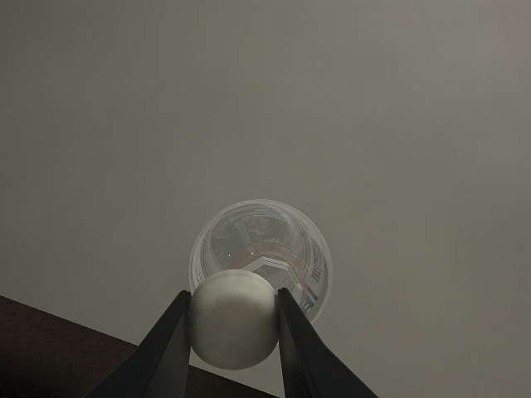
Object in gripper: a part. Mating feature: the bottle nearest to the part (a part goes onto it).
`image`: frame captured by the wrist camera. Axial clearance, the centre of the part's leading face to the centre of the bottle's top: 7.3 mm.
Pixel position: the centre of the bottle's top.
(269, 294)
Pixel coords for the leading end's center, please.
(234, 310)
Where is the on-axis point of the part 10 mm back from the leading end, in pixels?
(234, 328)
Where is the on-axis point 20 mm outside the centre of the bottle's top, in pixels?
(274, 310)
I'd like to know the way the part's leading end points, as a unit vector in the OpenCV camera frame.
[-0.06, -0.28, 0.96]
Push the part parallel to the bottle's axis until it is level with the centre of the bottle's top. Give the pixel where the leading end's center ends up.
(234, 304)
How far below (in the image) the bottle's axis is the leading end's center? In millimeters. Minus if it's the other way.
3
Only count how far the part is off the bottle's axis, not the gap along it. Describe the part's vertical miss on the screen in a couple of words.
Too far down
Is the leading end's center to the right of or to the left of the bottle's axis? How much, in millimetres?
11 mm left
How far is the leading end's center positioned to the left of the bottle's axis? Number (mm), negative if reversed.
11
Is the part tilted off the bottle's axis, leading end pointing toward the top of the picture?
yes
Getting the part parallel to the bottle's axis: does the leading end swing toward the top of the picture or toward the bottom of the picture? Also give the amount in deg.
17 degrees down
